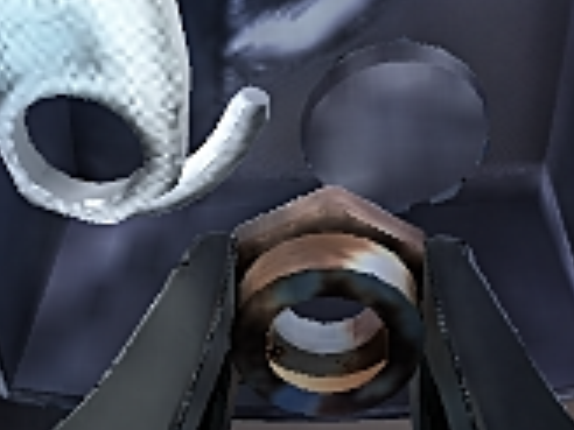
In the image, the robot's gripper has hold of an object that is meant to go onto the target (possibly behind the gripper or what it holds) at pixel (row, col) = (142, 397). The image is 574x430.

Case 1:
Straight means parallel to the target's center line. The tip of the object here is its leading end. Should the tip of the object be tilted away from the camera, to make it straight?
No

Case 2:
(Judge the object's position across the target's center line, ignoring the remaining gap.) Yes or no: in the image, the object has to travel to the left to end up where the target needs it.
No

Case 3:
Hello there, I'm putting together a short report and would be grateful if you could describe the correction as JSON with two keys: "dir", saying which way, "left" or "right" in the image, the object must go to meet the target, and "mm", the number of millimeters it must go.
{"dir": "right", "mm": 11.9}

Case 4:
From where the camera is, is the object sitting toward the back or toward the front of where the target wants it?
front
